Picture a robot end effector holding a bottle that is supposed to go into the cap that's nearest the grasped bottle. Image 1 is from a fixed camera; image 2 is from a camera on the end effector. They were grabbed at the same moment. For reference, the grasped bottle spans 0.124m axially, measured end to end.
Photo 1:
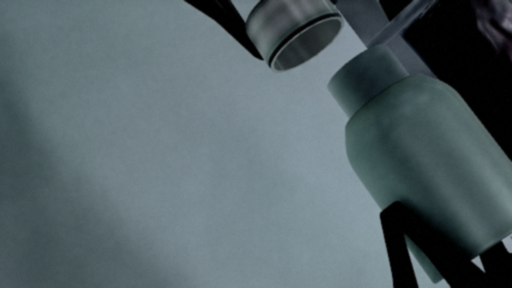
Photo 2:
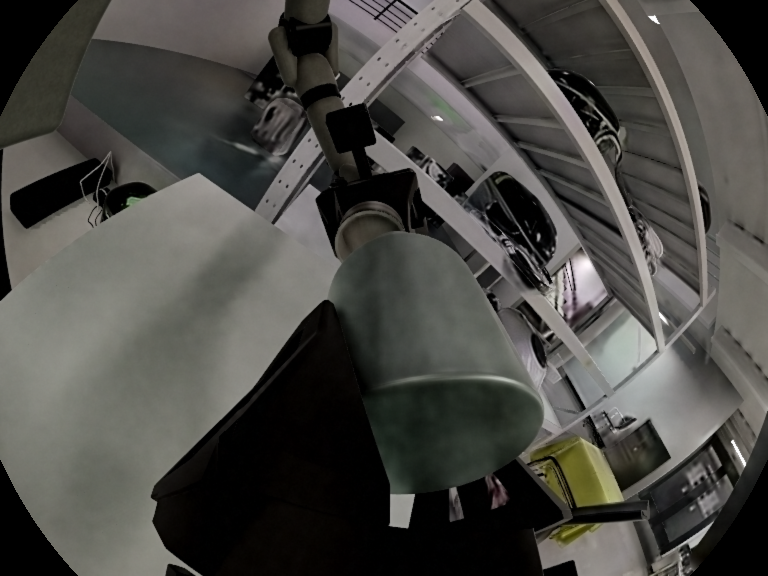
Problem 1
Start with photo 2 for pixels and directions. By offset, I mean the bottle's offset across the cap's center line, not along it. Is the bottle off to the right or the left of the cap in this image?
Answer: The right

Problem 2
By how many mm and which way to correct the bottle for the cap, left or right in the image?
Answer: 16.2 mm left

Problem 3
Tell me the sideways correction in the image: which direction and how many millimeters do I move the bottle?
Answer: Left, 16.2 mm
